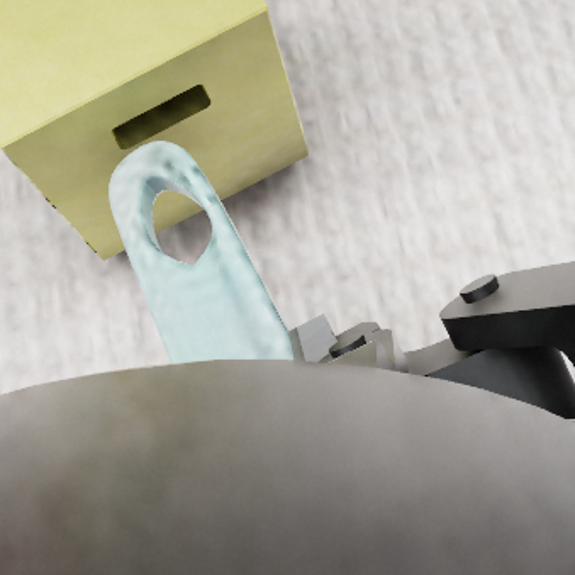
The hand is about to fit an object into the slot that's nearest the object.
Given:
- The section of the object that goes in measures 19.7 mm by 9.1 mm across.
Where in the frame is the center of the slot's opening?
(161, 117)
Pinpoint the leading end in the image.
(143, 155)
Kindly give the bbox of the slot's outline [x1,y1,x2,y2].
[108, 82, 212, 151]
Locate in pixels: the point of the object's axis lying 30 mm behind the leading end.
(204, 285)
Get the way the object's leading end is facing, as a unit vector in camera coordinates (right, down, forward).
[-0.37, -0.81, 0.46]
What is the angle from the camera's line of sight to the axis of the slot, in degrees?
60 degrees
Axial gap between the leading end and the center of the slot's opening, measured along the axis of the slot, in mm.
6.3 mm
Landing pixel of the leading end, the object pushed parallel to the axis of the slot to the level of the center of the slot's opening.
(131, 130)
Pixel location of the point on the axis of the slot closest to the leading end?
(174, 142)
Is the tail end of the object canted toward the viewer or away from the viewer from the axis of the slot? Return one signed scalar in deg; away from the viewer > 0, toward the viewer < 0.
-1
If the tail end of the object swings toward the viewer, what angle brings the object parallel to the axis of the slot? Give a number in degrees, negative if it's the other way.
-1
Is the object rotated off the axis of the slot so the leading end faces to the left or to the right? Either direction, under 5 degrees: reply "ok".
ok
